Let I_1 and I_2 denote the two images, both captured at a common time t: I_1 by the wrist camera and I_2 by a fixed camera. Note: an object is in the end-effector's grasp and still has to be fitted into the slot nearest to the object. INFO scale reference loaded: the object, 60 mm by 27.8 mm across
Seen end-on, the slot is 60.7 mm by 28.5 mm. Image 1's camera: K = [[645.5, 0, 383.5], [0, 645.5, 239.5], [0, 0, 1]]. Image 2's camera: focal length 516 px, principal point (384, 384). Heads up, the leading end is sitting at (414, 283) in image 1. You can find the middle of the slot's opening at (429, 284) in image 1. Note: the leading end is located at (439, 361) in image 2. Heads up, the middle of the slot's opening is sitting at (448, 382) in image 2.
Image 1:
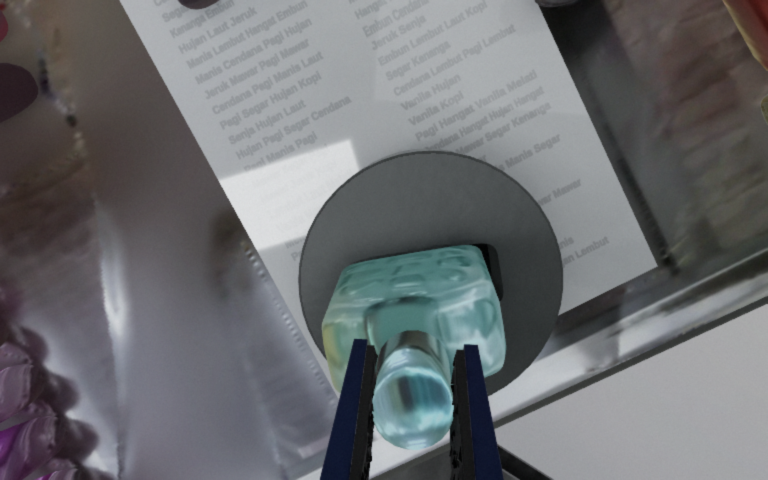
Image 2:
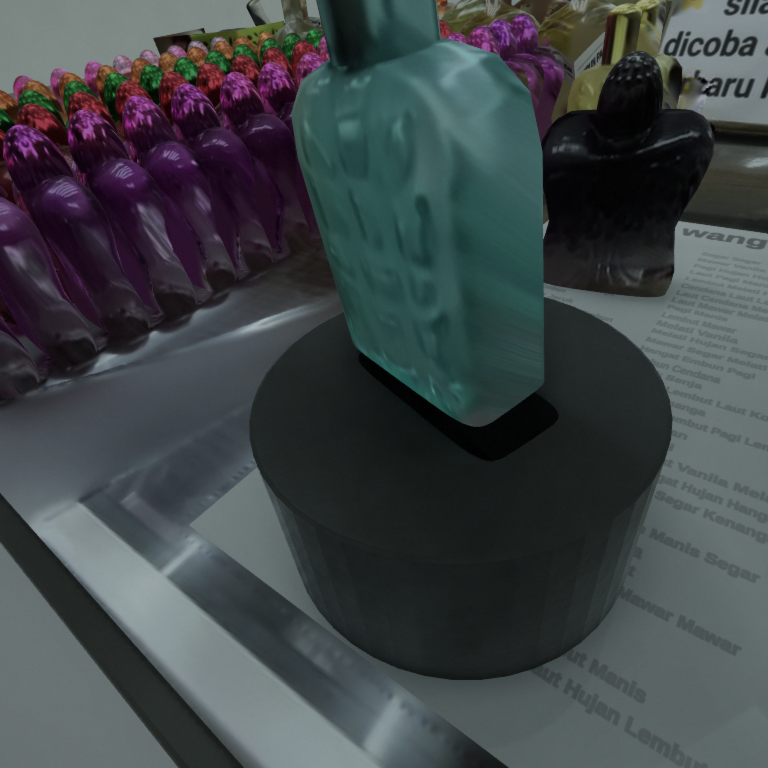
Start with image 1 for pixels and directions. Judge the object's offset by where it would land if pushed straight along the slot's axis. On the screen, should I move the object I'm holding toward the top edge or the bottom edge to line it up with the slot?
bottom
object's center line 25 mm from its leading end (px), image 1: (414, 304)
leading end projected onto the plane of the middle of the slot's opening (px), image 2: (439, 369)
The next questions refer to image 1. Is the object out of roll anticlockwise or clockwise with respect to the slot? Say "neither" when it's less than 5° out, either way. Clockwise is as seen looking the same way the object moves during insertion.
neither
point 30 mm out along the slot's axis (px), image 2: (444, 287)
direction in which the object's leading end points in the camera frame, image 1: [0.05, -0.25, 0.97]
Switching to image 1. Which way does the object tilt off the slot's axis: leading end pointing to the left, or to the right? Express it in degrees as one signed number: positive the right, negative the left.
1
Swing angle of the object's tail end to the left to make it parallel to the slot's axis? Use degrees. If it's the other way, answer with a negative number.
-1
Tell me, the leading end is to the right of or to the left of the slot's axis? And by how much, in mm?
left, 6.6 mm
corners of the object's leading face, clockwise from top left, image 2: (346, 344), (413, 306), (553, 382), (475, 439)
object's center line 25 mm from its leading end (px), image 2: (425, 285)
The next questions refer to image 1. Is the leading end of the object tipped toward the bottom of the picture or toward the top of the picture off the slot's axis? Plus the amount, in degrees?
up, 5°
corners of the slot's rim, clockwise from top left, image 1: (354, 263), (495, 239), (505, 305), (365, 327)
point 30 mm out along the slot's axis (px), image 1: (432, 302)
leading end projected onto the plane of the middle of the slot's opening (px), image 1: (414, 282)
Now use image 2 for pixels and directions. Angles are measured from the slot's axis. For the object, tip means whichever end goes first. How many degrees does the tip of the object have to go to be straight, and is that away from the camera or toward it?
2°, toward the camera
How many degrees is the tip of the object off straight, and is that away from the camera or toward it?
2°, away from the camera
